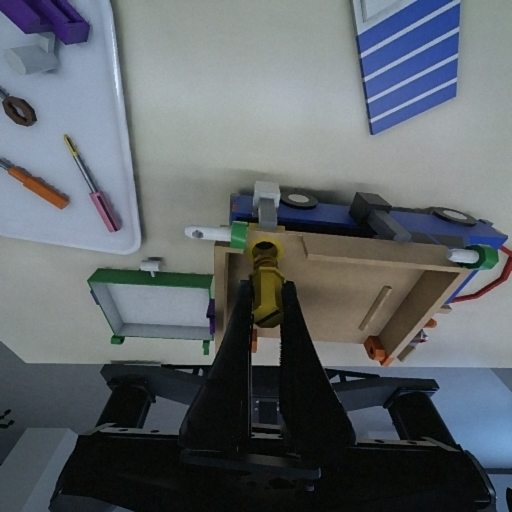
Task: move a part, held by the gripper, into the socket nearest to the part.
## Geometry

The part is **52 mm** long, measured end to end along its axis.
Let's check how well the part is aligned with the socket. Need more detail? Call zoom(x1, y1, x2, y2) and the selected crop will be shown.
zoom(170, 200, 310, 340)
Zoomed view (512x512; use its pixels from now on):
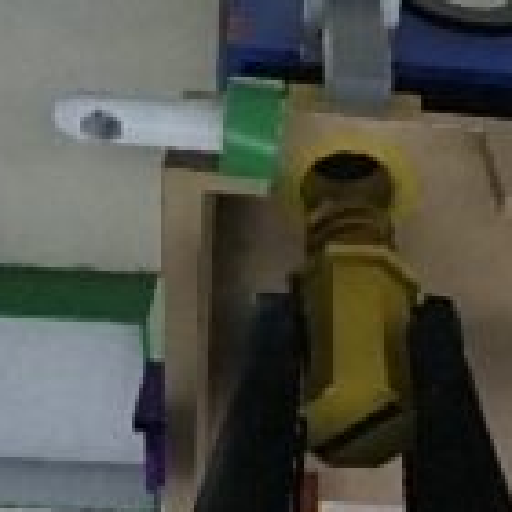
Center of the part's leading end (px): (349, 226)
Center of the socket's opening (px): (347, 194)
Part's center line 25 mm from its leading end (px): (352, 309)
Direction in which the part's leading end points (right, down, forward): [0.01, -0.58, 0.81]
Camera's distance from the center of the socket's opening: 16.4 cm
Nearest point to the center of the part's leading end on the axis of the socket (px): (347, 201)
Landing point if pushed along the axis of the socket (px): (348, 219)

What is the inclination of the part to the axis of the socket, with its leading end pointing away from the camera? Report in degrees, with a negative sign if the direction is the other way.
+0.5

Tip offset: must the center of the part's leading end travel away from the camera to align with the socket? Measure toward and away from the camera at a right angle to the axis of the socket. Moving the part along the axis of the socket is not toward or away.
No
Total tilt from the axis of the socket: 0.7°
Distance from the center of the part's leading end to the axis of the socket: 6 mm
